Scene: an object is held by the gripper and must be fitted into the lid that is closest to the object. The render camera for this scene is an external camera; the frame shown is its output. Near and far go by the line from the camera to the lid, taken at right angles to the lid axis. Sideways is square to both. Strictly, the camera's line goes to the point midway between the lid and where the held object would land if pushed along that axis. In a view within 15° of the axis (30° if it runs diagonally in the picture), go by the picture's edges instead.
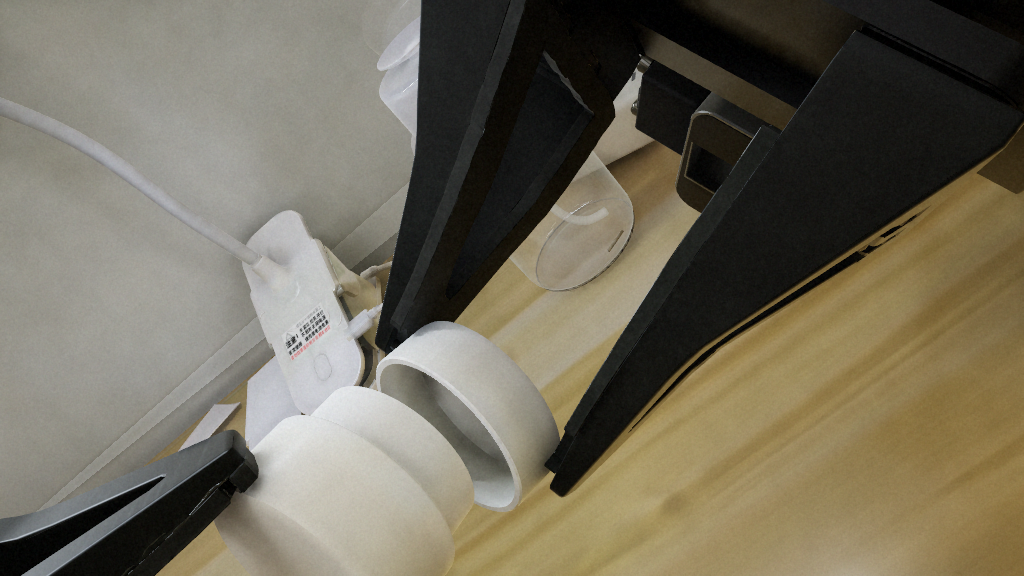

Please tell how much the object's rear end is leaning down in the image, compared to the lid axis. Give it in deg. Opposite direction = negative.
7
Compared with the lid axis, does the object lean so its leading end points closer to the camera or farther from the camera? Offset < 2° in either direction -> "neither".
farther
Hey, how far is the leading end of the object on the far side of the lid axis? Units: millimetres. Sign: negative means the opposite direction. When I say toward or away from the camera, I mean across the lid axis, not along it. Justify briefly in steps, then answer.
Leading end at (398, 454), lid at (444, 437)
Gap along the axis ≈ 8.8 mm
Pushed straight in, it lands at (436, 419)
Its miss has a component of 5.9 px closer to the camera
Scale that way ≈ 2.23 px/mm
Offset = 5.9 / 2.23 = 2.6 mm
Final answer: -2.6
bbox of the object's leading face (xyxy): [326, 386, 474, 518]
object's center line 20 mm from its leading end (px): (315, 554)
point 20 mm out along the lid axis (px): (355, 521)
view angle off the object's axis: 64°
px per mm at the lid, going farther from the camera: 2.2
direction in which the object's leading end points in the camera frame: [0.50, -0.57, 0.65]
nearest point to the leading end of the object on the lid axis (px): (407, 472)
